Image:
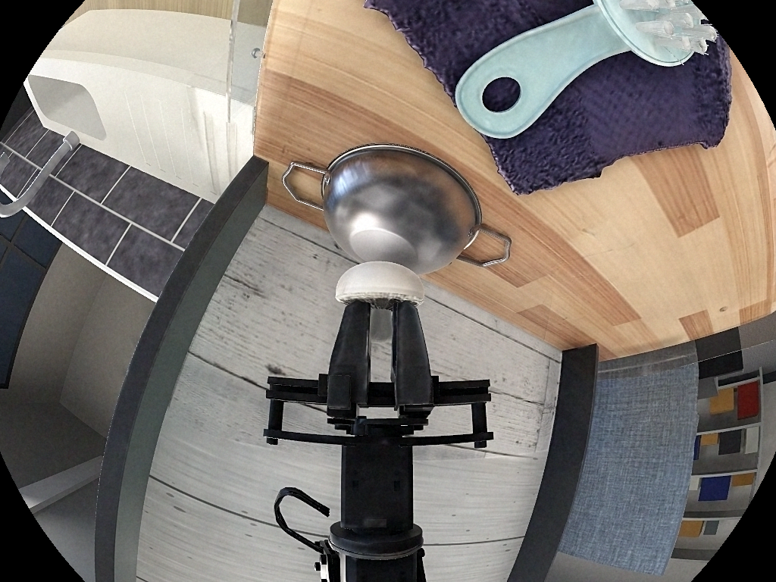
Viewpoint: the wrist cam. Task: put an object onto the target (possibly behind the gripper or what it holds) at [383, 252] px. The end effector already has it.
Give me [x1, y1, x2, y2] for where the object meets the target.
[270, 190, 480, 400]
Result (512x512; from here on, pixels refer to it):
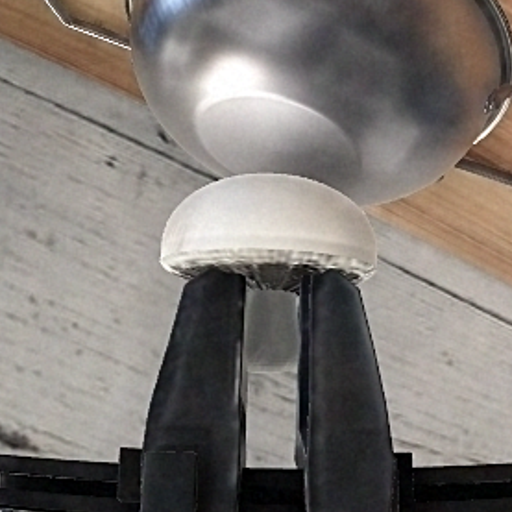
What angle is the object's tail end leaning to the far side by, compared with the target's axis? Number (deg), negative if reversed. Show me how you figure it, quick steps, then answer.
If it were straight, the object would be seen about 61° from end-on
It's seen about 74° from end-on
Its tail end leans 74 - 61 = 13° to the far side, so its leading end points to the near side
Final answer: +13
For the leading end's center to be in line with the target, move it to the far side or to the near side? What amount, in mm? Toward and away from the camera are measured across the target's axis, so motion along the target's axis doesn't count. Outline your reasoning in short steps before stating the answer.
Leading end at (274, 184), target at (276, 151)
Gap along the axis ≈ 8.2 mm
Pushed straight on, it lands at (285, 153)
Its miss has a component of 1.1 px to the near side
Scale that way ≈ 2.37 px/mm
Offset = 1.1 / 2.37 = 0.5 mm
Final answer: 0.5 mm to the far side
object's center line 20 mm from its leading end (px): (268, 276)
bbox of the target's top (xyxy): [183, 86, 374, 205]
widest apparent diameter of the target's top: 198 px
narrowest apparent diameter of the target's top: 104 px
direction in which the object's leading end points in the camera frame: [0.05, -0.98, 0.19]
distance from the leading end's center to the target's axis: 1.9 mm
